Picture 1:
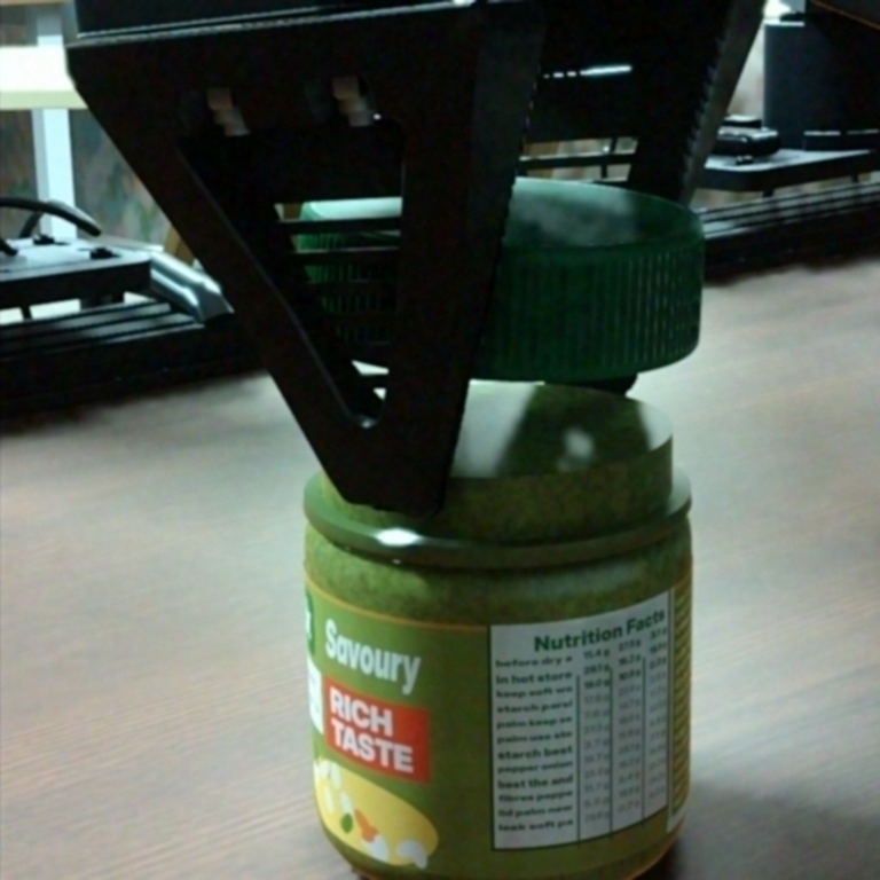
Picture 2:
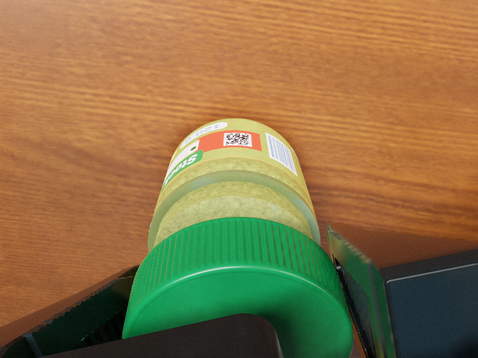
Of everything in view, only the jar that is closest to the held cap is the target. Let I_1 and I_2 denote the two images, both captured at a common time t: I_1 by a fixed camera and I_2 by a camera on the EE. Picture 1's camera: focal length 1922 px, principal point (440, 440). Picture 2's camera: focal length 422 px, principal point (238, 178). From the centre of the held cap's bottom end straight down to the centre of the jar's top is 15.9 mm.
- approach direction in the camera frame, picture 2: [-0.02, -0.45, 0.89]
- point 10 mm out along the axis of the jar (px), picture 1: (495, 365)
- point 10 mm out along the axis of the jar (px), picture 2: (234, 287)
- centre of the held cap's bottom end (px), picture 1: (497, 330)

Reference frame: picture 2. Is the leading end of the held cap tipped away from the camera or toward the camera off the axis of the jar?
toward

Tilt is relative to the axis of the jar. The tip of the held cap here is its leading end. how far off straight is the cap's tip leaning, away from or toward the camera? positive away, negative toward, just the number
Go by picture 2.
-4°
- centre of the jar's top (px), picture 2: (234, 268)

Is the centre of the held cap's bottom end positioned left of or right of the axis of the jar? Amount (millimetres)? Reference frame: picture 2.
0.7 mm right

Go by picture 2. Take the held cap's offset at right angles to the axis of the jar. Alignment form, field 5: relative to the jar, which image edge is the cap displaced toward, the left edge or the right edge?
Right edge
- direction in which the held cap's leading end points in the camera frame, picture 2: [-0.03, -0.50, 0.86]
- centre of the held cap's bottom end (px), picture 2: (236, 300)
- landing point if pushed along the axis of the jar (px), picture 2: (236, 268)
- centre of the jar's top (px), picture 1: (496, 424)
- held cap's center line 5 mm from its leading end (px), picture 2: (237, 312)

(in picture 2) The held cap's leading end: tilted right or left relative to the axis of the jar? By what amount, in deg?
1° left
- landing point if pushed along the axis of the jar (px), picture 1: (498, 423)
